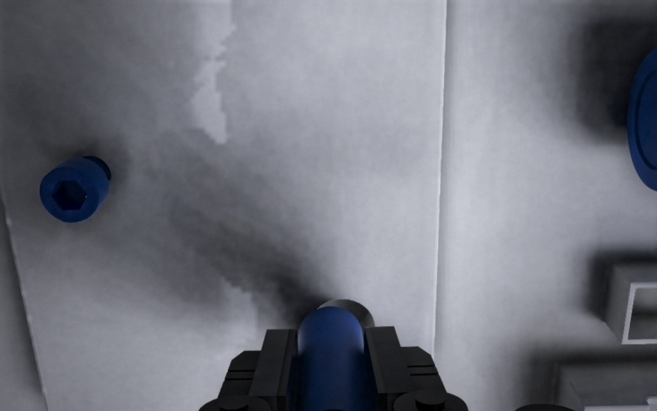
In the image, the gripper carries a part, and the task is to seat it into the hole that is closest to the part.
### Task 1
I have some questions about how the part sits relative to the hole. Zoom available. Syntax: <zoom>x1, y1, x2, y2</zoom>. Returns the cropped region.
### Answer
<zoom>220, 221, 410, 411</zoom>
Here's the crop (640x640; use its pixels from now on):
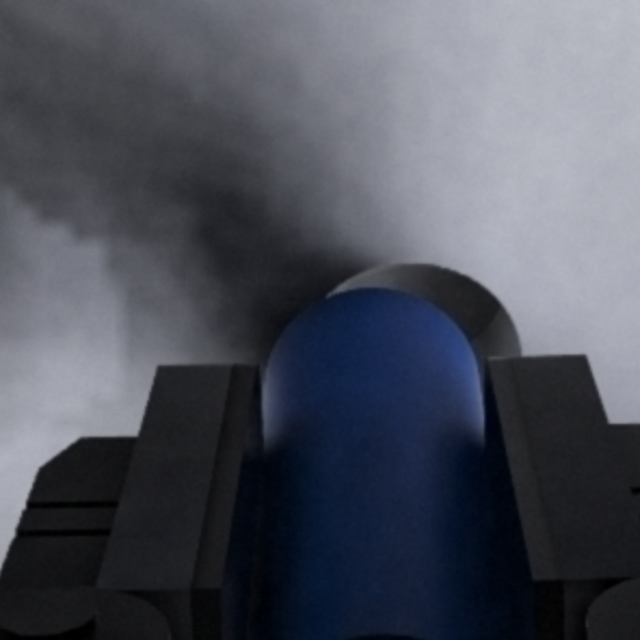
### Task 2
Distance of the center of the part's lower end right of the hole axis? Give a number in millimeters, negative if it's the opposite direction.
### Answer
-3.0
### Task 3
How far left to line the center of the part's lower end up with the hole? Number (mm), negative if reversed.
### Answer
-3.0
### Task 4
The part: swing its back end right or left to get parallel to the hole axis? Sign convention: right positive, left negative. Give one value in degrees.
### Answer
-1
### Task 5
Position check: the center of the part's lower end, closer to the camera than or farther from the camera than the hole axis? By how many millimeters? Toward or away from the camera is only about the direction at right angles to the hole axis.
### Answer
Farther, 0.1 mm
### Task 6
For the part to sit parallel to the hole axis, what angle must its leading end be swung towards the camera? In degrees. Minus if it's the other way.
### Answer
+7
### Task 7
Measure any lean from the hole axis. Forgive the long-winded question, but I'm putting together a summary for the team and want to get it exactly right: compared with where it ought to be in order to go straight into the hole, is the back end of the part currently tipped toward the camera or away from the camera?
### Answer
Toward
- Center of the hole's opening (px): (410,361)
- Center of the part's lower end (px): (372,384)
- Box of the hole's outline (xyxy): [300, 265, 518, 454]
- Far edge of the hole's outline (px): (412,454)
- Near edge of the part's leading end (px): (369,284)
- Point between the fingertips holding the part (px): (377,539)
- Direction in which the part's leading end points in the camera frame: [-0.01, -0.25, 0.97]
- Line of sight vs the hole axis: 31 deg
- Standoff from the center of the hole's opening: 3.0 mm
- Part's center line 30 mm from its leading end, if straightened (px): (374,638)
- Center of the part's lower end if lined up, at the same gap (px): (411,382)
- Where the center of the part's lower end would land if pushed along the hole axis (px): (371,363)
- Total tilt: 7 deg
